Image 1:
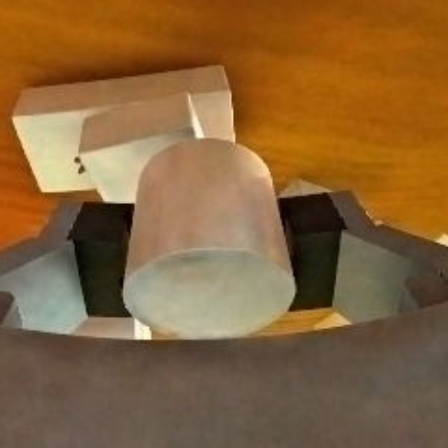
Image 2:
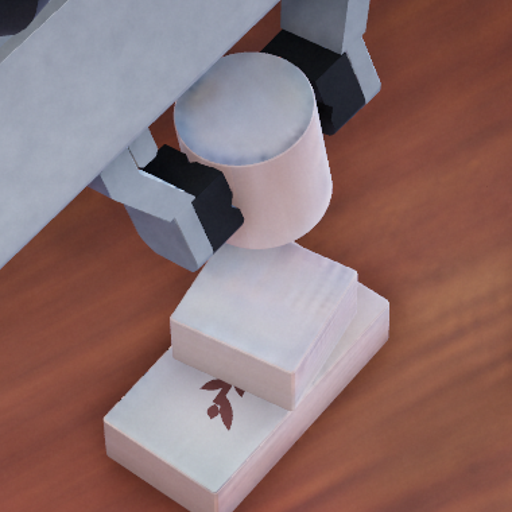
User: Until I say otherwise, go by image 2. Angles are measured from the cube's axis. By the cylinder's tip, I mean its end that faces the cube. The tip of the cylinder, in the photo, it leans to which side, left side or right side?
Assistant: right
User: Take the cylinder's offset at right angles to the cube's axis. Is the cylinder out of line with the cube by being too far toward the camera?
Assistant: No
